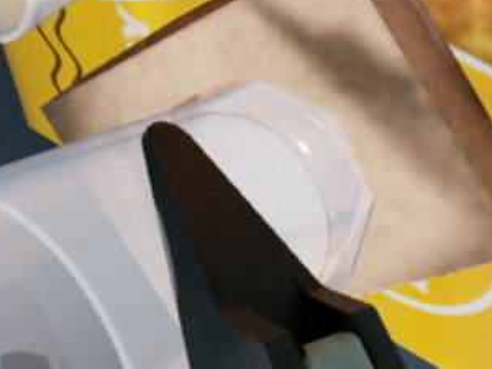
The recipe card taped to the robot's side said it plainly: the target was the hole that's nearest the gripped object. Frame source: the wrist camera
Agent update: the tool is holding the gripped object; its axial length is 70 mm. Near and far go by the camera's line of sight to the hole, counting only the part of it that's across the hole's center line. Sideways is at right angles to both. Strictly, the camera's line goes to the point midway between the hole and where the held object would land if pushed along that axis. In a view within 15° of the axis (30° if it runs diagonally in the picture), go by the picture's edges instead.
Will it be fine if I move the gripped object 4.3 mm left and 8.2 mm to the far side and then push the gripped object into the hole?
No. Swing the gripped object's tail end 12 deg right and 2 deg to the far side, pivoting on its leading end. Then make that move, and slide it straight in.
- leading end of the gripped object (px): (279, 181)
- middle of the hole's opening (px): (255, 179)
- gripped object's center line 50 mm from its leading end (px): (105, 305)
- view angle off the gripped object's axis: 39 deg
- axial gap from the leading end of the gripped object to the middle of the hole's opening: 5.7 mm
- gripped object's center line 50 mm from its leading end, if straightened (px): (153, 366)
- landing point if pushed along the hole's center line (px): (289, 167)
